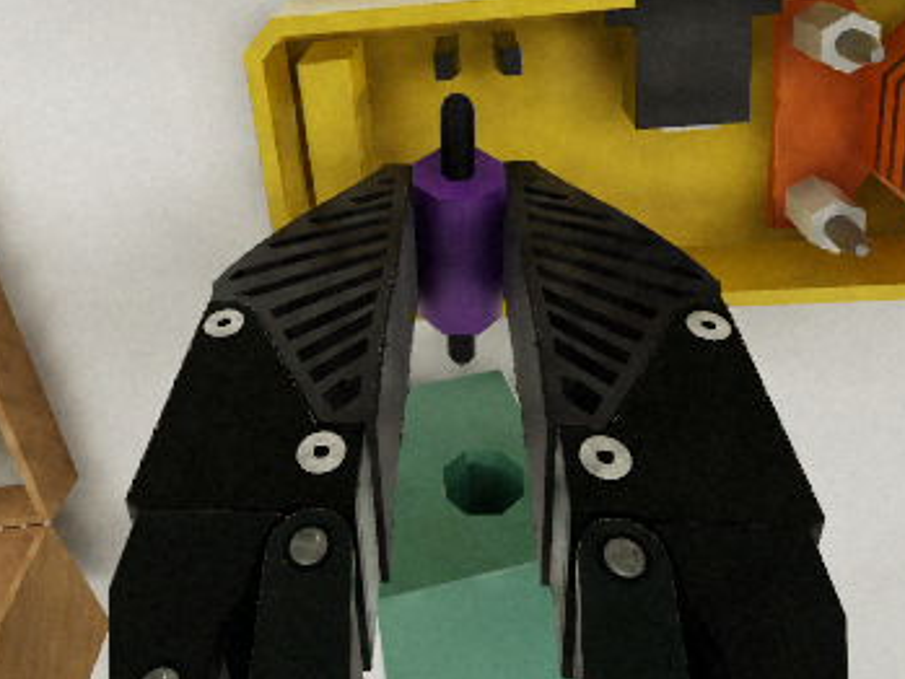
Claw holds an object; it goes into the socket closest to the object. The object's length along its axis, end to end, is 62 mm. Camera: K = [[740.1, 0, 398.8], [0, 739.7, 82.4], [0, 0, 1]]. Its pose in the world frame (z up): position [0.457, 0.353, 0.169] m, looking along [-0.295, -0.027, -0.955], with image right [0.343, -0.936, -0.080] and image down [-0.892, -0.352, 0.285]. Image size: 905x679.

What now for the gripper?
Tilt the object's back end 3 degrees to the left and 12 degrees further from the camera, pivoting on its leading end. Move the object 0.24 cm to the right. Then guide it straight in.
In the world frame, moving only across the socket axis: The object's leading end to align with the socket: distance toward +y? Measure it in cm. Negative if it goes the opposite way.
-0.21
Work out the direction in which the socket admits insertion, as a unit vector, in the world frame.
[-0.90, -0.43, 0.00]
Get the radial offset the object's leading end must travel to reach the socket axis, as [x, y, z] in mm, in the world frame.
[1.0, -2.1, -0.5]
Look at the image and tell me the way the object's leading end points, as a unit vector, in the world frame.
[-0.90, -0.37, -0.21]
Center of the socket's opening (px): (482, 480)
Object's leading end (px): (461, 357)
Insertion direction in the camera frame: [0.09, 0.96, 0.28]
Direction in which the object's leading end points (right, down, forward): [0.05, 0.88, 0.48]
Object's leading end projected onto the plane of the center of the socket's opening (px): (472, 482)
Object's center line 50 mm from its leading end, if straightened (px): (443, 130)
